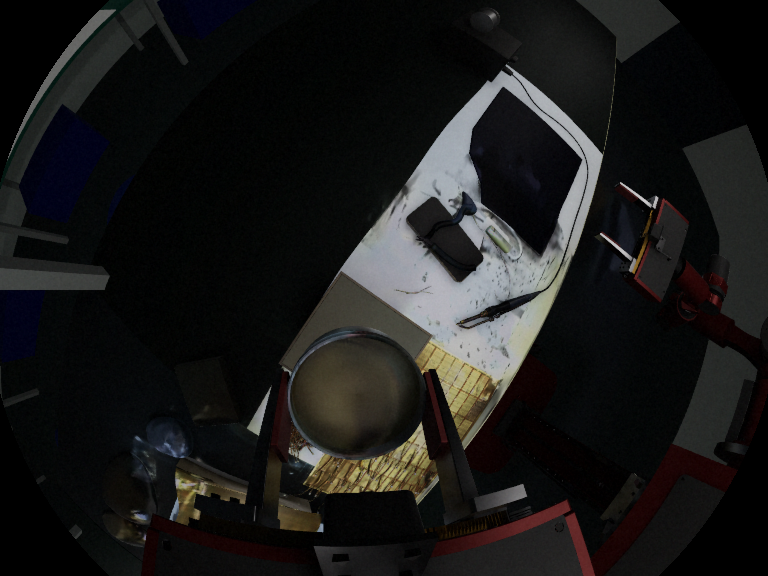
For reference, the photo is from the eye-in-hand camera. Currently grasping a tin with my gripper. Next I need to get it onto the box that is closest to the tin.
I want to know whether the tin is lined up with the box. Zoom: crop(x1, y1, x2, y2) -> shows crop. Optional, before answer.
crop(180, 160, 520, 500)
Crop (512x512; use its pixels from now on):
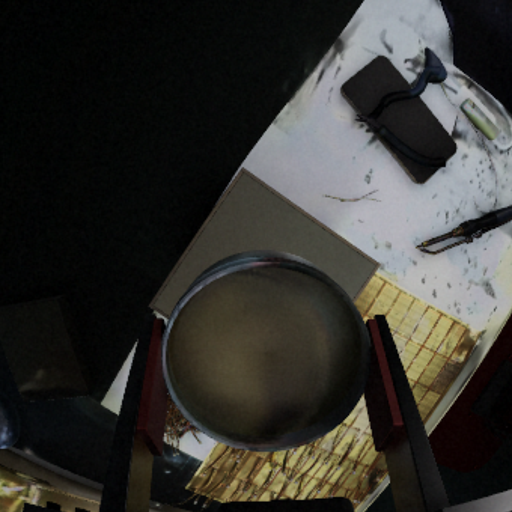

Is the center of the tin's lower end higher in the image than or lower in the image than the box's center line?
higher

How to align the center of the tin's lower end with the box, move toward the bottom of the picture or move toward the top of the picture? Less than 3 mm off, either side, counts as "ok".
down
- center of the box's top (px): [265, 287]
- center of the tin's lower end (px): [264, 337]
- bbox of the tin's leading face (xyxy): [175, 249, 352, 413]
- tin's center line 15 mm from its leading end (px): [265, 351]
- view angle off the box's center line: 13°
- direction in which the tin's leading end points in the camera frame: [-0.13, 0.00, 0.99]

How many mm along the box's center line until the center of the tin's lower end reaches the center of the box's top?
Hard to tell from nearly end-on: roughly 134 to 167 mm. A side view would settle it.
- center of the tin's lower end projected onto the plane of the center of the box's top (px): [254, 266]
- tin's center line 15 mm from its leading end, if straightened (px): [266, 351]
